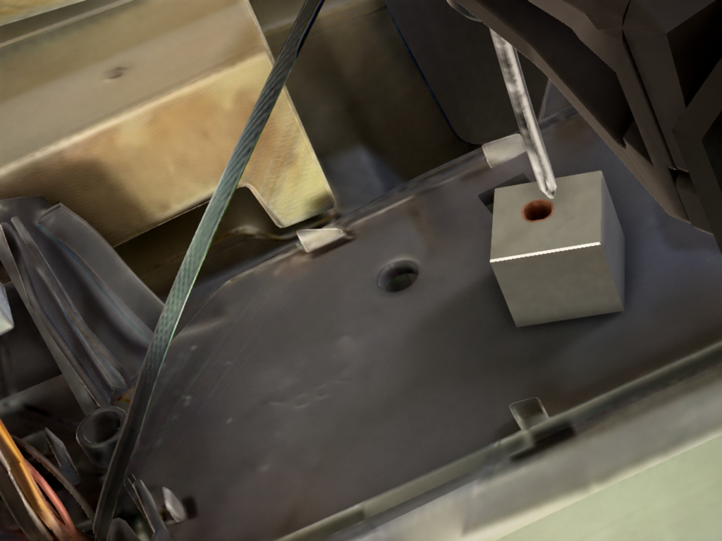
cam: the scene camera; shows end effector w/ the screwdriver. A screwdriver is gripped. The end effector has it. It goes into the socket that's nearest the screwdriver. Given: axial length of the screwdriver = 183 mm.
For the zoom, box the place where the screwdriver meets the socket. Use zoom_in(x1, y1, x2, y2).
zoom_in(500, 100, 650, 250)
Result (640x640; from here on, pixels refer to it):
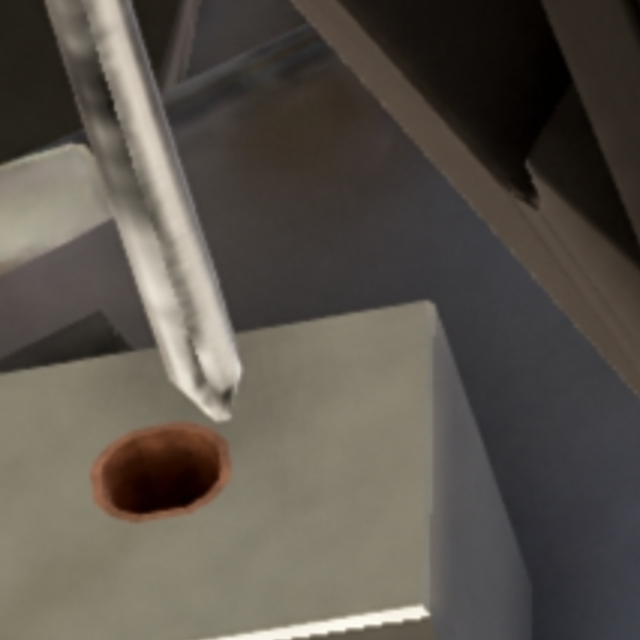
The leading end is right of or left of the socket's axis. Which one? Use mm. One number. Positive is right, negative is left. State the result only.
4.5
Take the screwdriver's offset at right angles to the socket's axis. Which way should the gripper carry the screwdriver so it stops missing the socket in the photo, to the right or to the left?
It should carry it to the left.
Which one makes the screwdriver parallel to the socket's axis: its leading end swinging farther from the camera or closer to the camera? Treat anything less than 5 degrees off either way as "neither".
Closer
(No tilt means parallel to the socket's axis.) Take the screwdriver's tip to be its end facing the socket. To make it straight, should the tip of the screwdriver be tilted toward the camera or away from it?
The tip should be tilted 15° toward the camera.
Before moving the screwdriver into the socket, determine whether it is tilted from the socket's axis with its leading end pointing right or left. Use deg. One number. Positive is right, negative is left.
-1
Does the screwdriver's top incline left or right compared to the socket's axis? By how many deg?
1 degree right
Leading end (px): (221, 415)
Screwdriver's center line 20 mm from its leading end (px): (160, 235)
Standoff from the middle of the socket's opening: 2.9 mm
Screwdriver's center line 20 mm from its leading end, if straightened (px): (131, 173)
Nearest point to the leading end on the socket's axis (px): (148, 438)
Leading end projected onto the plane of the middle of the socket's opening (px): (234, 449)
